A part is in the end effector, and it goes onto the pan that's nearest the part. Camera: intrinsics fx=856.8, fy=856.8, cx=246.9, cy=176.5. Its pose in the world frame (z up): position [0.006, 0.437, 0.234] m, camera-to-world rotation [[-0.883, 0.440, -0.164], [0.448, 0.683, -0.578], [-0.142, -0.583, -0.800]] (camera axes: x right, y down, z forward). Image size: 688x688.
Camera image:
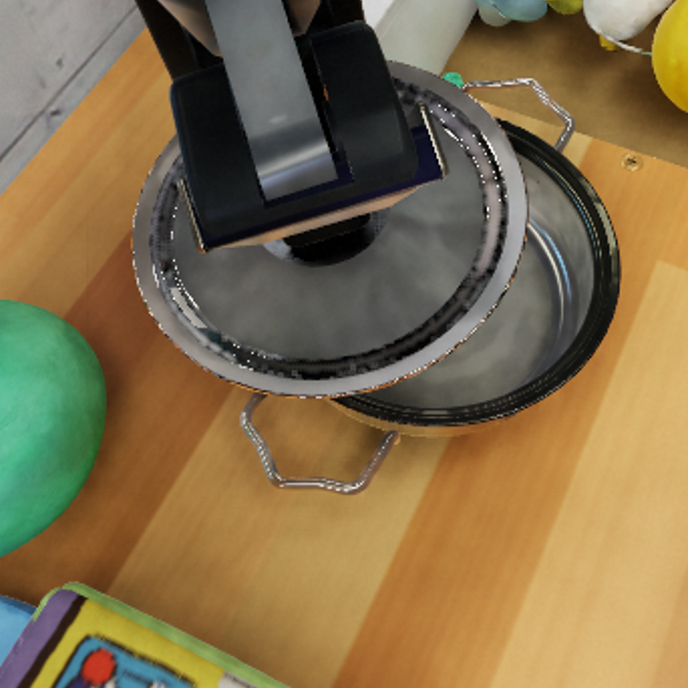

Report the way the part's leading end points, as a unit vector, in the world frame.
[-0.09, 0.03, -1.00]

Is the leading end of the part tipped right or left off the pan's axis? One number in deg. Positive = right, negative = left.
5

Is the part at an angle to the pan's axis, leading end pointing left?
No

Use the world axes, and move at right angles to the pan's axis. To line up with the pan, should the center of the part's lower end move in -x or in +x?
-x

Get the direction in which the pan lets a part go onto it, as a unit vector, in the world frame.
[0.00, 0.00, -1.00]

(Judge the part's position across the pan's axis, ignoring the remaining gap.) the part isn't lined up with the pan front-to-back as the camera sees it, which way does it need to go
back, away from the camera

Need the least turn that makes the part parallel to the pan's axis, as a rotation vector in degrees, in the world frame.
[-2, -5, 0]

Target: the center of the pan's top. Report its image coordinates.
[423, 245]

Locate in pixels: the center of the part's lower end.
[322, 214]

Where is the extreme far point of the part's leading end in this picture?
[321, 84]

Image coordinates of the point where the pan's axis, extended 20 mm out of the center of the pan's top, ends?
[425, 204]

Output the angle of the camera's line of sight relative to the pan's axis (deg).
31

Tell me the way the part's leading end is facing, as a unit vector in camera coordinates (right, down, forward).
[0.23, 0.56, 0.79]

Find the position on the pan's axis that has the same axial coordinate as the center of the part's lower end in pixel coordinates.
[425, 205]

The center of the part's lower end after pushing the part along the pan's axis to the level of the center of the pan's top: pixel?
[327, 252]
